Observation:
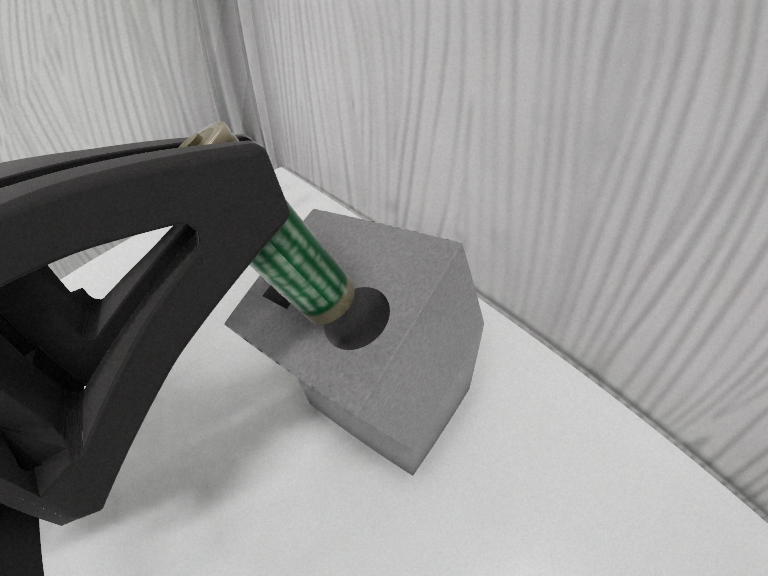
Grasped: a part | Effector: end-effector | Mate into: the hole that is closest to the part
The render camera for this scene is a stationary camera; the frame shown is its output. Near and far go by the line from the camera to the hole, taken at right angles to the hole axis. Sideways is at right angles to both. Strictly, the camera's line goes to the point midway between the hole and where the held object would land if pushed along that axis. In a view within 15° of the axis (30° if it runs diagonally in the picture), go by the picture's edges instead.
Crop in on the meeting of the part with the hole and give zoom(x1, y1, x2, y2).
zoom(230, 230, 400, 400)
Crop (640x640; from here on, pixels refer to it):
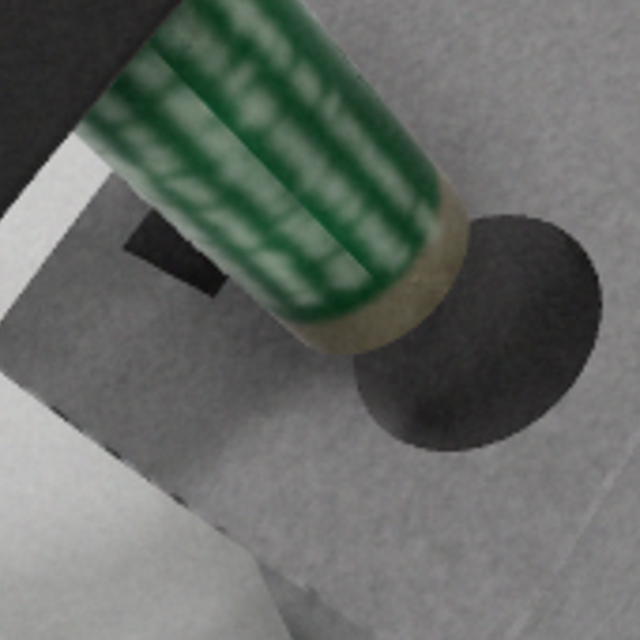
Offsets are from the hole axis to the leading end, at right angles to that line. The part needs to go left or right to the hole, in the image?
Right
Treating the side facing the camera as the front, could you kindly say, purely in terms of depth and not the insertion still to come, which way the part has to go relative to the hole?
Toward the front
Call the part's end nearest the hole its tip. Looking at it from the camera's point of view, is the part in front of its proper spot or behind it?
behind
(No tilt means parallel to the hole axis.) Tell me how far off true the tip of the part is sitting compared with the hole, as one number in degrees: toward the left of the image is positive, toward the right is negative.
-2°
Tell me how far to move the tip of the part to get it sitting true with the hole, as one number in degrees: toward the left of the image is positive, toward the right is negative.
2°
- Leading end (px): (378, 264)
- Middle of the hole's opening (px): (473, 328)
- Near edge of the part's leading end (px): (430, 327)
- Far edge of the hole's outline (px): (409, 253)
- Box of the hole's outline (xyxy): [353, 215, 601, 451]
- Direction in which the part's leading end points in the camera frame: [0.39, 0.53, 0.75]
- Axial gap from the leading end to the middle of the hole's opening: 0.005 m
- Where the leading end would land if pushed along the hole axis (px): (410, 301)
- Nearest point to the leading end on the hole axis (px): (442, 291)
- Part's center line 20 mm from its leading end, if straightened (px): (214, 72)
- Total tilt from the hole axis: 2°
